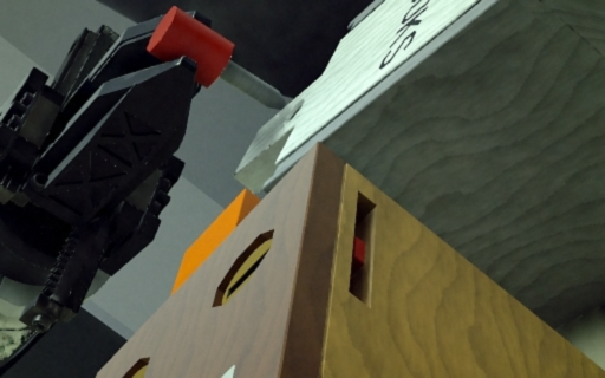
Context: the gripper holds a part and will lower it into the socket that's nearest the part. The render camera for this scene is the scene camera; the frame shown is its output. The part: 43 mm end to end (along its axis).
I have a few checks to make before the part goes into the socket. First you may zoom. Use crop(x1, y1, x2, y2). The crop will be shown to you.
crop(200, 10, 340, 150)
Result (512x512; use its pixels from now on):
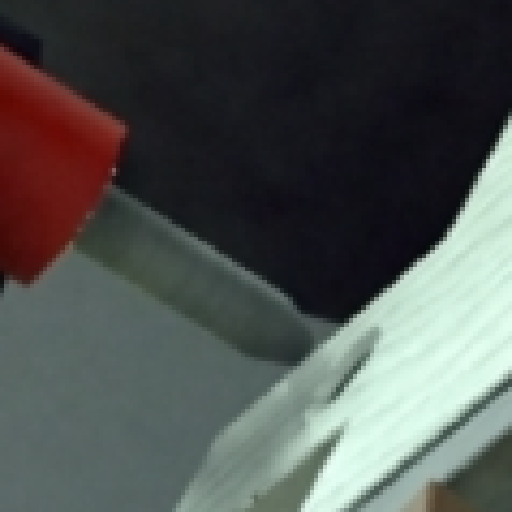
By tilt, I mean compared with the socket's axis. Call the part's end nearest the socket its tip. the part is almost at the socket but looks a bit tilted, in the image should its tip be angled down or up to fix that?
its tip should be angled down.
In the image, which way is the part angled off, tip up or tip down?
Tip up
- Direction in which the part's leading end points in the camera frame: [0.81, 0.49, 0.33]
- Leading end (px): [305, 351]
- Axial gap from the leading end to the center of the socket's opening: 1.6 mm
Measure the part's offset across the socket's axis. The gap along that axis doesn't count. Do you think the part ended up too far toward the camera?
No
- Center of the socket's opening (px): [343, 372]
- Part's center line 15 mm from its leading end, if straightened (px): [163, 236]
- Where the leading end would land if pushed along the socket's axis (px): [320, 363]
